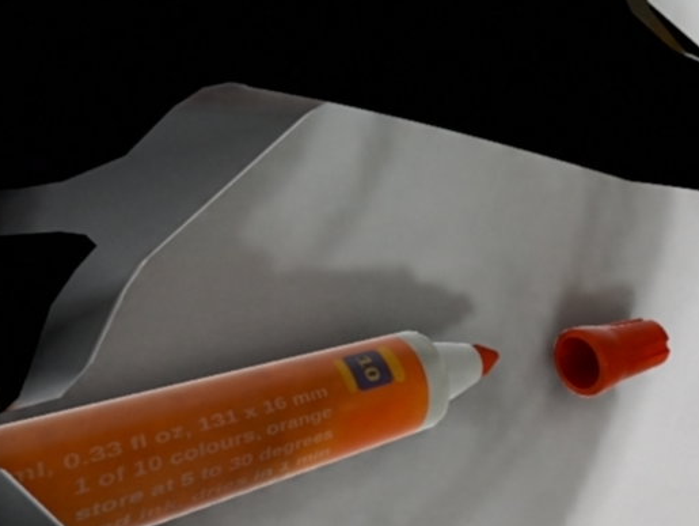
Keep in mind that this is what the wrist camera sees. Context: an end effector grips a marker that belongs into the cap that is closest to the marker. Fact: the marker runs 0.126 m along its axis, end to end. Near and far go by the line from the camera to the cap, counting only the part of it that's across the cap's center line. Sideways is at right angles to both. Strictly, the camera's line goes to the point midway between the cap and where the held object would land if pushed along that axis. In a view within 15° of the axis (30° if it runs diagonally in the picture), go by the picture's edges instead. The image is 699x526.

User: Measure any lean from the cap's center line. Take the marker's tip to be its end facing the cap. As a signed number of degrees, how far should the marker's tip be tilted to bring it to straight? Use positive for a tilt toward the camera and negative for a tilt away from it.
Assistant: +4°

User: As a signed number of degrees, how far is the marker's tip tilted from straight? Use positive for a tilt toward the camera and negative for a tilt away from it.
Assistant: -4°

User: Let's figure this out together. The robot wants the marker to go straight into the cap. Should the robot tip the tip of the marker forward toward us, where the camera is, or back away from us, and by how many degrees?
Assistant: Forward toward us, 4 degrees.

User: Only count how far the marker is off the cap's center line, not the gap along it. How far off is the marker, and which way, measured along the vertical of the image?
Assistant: 5.8 mm toward the top

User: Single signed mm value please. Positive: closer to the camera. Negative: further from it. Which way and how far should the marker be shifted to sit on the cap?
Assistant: -5.4
